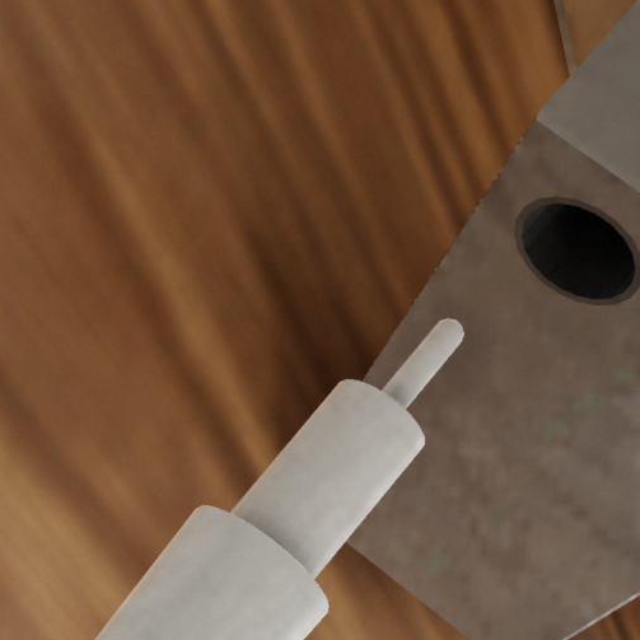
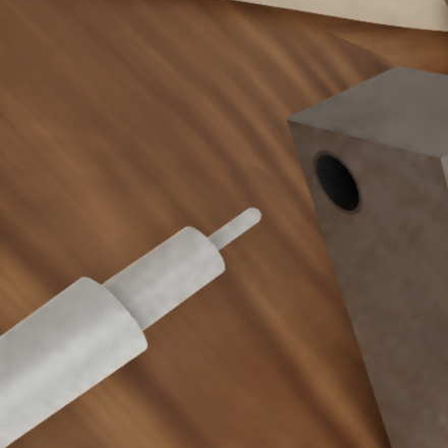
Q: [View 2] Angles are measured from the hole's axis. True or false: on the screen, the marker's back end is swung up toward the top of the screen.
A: False
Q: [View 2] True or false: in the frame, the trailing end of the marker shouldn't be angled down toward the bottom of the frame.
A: True
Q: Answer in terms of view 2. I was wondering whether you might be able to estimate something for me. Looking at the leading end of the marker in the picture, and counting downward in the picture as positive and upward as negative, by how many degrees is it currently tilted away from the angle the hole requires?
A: -7°
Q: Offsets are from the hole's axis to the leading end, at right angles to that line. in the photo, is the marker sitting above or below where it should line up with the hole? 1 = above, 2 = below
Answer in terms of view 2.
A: 1
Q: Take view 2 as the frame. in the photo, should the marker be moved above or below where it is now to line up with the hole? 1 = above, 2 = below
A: 2
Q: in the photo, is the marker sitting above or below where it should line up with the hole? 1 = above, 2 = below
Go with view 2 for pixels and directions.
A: 1
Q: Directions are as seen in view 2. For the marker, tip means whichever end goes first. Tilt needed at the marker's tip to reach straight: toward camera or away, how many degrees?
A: Away, 3°
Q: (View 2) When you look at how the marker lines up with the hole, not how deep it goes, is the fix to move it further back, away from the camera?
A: No
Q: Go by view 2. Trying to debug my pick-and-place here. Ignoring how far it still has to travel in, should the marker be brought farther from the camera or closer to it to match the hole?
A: Closer
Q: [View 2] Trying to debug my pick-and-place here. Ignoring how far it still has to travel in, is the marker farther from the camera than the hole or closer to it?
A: Farther
